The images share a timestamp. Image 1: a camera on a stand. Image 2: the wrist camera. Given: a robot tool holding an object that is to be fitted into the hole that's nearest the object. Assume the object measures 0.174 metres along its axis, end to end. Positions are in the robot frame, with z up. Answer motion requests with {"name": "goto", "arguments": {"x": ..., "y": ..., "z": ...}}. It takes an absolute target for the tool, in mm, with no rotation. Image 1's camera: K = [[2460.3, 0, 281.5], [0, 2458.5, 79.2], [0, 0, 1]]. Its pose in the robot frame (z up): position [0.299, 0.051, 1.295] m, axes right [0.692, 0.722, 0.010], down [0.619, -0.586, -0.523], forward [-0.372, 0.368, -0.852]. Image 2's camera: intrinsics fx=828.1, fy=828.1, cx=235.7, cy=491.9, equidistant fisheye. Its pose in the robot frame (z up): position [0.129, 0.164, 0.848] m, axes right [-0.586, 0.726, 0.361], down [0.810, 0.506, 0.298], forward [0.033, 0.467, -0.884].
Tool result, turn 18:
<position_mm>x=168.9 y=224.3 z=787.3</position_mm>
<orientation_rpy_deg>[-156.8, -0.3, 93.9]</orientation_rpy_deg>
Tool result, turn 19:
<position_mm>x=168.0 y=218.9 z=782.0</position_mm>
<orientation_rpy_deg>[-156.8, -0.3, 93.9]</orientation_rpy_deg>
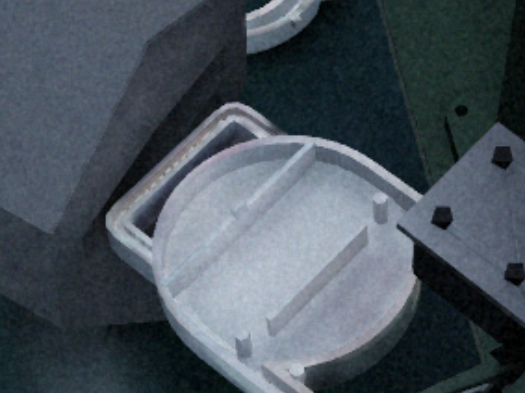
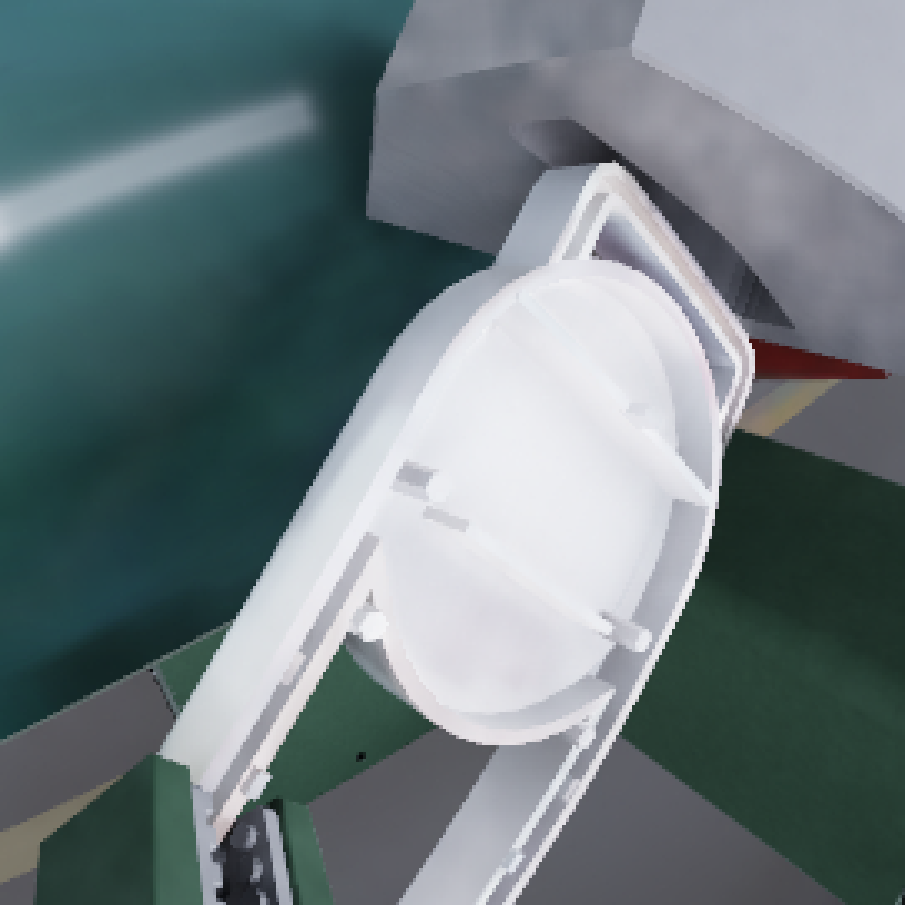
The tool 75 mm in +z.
{"name": "goto", "arguments": {"x": 168.0, "y": 218.9, "z": 857.0}}

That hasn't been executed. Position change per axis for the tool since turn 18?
x=-0.9 y=-5.4 z=-5.3

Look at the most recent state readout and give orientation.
[-156.8, -0.3, 93.9]
